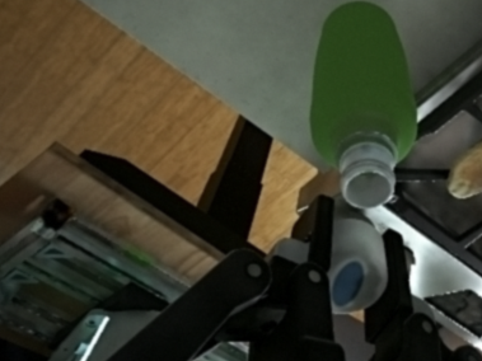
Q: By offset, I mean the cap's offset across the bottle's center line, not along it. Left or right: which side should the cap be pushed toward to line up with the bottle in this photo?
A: right

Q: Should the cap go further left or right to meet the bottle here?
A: right

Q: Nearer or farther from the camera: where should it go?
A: farther

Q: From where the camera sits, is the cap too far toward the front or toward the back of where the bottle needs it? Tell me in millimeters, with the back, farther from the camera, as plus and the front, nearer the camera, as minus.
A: -6.8 mm

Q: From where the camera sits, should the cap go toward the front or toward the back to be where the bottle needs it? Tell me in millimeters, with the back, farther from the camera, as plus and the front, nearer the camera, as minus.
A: +6.8 mm

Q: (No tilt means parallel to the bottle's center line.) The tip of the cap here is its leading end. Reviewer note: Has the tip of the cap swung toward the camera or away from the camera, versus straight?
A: The tip has swung 8° away from the camera.

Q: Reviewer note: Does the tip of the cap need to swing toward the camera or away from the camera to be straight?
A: The tip needs to swing 8° toward the camera.
